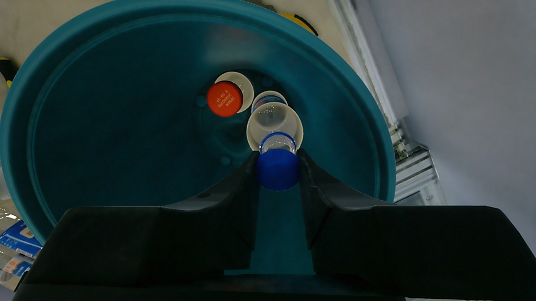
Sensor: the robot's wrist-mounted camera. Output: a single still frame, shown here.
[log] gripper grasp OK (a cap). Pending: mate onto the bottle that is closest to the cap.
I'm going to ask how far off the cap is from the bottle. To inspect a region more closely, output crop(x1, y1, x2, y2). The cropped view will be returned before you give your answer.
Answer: crop(240, 100, 340, 200)
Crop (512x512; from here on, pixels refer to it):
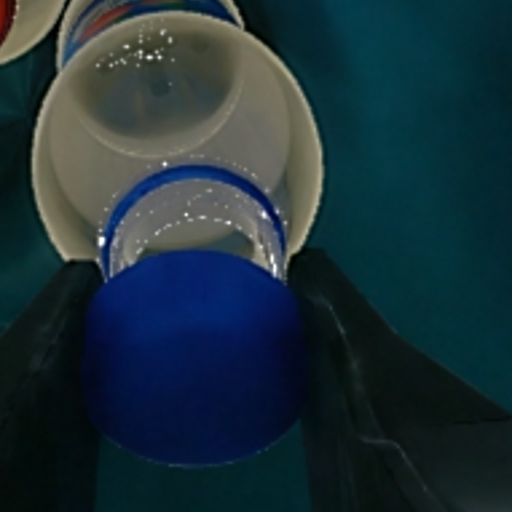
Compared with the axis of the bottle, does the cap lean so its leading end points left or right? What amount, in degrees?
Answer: 6 degrees right
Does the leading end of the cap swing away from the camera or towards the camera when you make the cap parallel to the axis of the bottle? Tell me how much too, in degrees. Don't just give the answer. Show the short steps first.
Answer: Leading end at (193, 333)
10 mm back along its center line: (194, 385)
If it were straight, that would be at (198, 367)
The difference has a component of 18.6 px away from the camera
At about 6.66 px/mm, that's 18.6 / 6.66 = 2.8 mm
Its back end leans asin(2.8 / 10) = 16° that way, so its leading end points towards the camera
Final answer: 16 degrees away
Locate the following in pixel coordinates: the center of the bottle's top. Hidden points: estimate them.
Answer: (200, 286)
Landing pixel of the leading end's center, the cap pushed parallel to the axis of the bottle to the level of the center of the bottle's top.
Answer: (185, 290)
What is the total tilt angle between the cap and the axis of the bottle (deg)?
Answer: 17
